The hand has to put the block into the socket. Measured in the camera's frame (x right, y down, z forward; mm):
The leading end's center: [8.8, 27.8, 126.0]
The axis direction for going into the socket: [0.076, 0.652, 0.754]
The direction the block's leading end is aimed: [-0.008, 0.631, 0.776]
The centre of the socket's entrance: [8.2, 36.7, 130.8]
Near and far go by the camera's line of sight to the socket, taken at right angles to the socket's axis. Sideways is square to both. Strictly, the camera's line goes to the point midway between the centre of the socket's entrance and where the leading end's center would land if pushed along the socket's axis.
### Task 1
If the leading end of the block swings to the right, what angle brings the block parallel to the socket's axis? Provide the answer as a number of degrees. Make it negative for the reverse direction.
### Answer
+5
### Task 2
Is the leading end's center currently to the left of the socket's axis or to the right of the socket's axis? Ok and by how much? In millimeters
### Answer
1 mm right
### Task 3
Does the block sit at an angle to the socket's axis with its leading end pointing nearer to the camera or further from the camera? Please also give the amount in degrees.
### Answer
2° further
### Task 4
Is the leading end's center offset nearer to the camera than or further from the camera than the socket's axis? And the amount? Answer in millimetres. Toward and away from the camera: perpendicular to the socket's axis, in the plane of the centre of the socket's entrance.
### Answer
4 mm further
